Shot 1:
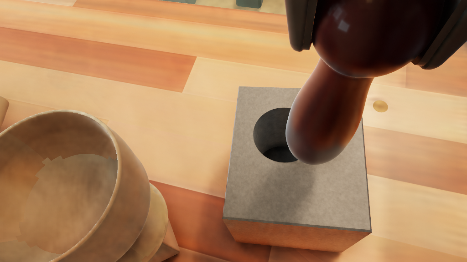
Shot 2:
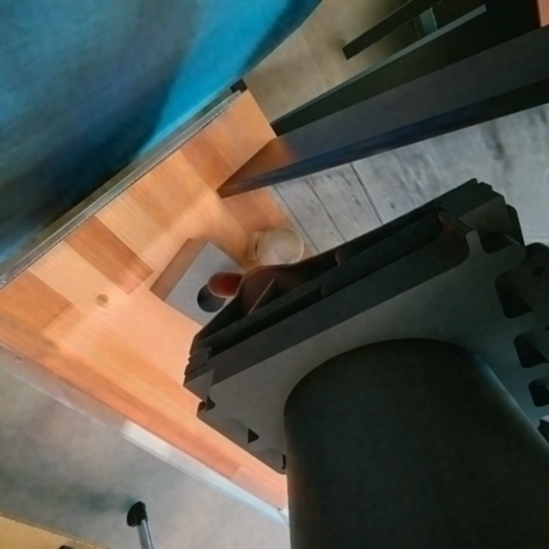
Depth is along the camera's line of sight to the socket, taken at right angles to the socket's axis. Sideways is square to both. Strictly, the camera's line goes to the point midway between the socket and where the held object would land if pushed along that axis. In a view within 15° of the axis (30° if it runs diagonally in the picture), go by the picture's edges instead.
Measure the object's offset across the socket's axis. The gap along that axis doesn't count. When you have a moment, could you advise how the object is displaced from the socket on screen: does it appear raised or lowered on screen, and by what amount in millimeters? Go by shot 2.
Raised, 11.3 mm

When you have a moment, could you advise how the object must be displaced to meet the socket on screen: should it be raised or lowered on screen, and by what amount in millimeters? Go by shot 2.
Lowered, 11.3 mm

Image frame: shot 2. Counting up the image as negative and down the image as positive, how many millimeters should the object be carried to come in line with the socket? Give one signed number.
+11.3 mm

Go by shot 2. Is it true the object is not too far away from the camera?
Yes

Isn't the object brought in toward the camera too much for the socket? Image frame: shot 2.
Yes

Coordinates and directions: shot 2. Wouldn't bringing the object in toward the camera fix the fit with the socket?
No

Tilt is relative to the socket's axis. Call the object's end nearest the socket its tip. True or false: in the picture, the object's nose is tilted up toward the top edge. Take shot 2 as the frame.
False

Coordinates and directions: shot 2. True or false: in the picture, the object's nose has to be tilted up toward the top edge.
True
